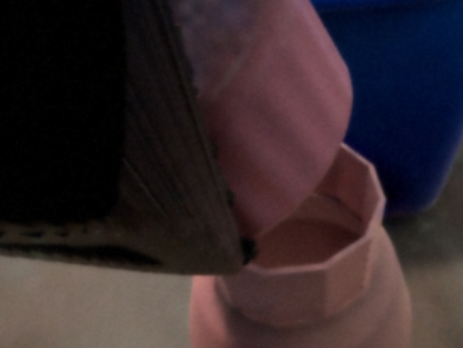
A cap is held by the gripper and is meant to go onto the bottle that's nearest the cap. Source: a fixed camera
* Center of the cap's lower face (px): (244, 139)
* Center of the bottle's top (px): (287, 190)
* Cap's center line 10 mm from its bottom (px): (214, 111)
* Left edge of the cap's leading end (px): (158, 189)
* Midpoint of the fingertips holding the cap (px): (238, 148)
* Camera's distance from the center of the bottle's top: 8.8 cm
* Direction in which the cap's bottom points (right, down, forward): [0.50, 0.48, 0.72]
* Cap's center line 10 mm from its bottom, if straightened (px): (236, 99)
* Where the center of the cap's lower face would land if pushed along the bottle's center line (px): (254, 188)
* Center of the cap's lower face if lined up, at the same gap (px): (281, 140)

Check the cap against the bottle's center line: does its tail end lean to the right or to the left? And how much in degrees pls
28.6° left

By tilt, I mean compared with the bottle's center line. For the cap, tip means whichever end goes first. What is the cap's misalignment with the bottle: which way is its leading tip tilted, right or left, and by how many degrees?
Right, 28.6 degrees

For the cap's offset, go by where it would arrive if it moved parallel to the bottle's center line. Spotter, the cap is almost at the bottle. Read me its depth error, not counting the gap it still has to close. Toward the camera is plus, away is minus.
-2.4 mm

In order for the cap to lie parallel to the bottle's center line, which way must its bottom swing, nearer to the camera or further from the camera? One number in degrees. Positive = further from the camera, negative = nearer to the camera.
-7.4

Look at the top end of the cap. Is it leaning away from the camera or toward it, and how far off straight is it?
Toward the camera, 7.4 degrees
